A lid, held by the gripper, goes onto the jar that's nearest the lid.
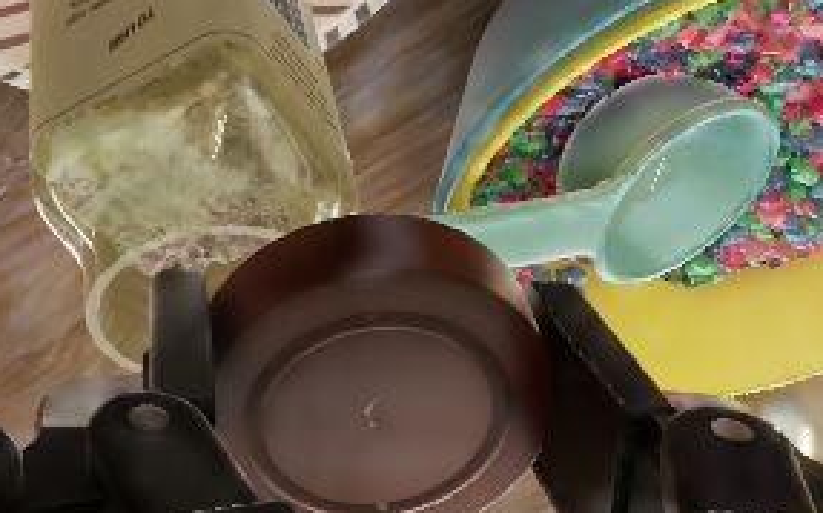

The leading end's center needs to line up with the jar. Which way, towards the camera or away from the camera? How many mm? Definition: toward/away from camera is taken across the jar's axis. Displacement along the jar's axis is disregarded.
Away, 10.9 mm

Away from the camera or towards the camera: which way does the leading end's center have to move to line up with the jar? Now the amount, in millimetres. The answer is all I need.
Away, 10.9 mm

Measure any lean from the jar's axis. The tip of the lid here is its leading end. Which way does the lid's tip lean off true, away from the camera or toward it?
Away

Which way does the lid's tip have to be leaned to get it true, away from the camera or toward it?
Toward

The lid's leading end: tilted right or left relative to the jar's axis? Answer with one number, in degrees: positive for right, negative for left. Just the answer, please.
1

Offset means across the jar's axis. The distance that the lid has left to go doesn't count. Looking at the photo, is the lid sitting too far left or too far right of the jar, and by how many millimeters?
Too far right, 19.4 mm

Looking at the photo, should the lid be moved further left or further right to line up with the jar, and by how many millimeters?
Further left, 19.4 mm

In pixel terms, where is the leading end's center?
(361, 354)

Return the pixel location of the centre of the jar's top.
(213, 309)

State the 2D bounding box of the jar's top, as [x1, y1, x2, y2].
[86, 225, 339, 382]

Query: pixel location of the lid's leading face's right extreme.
(534, 328)

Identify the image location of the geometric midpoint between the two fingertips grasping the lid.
(351, 341)

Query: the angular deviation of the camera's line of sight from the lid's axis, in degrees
41°

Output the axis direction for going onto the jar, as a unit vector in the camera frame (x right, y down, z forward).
[-0.08, -0.70, 0.71]

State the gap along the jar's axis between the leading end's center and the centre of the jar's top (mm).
19.5 mm

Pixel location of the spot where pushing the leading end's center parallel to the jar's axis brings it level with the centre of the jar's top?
(335, 242)
